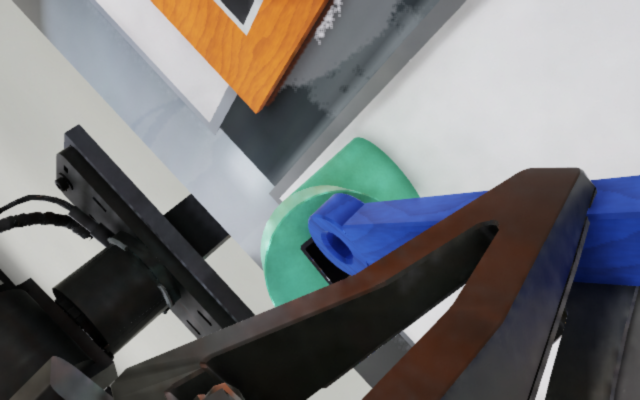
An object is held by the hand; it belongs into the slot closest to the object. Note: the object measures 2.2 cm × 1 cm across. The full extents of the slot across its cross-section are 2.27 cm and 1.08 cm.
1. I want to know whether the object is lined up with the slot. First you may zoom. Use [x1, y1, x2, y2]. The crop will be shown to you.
[220, 100, 490, 370]
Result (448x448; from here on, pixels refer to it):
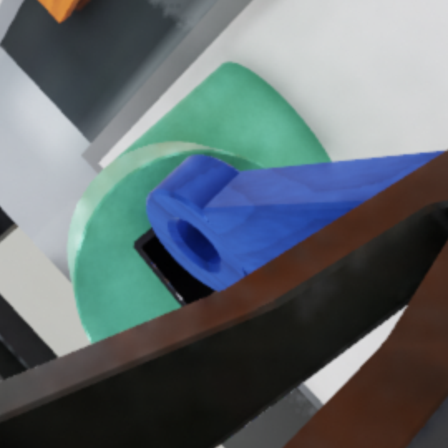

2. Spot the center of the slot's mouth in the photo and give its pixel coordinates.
[202, 278]

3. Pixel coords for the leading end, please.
[181, 225]

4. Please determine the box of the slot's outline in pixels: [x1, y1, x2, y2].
[139, 209, 265, 346]

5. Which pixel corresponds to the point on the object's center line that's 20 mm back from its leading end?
[246, 224]

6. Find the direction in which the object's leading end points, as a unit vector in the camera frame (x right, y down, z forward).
[-0.48, 0.06, 0.87]

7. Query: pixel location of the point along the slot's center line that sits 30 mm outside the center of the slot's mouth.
[237, 314]

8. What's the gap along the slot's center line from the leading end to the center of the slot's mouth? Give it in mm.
Hard to tell from nearly end-on: about 0 to 12 mm. A look from the side would help.

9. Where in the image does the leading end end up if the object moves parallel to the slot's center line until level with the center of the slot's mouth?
[177, 222]

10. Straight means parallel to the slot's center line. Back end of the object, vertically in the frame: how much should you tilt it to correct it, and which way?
7°, down

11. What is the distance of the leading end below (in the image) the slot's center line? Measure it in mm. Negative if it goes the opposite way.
-10

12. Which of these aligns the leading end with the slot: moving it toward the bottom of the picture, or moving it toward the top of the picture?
down
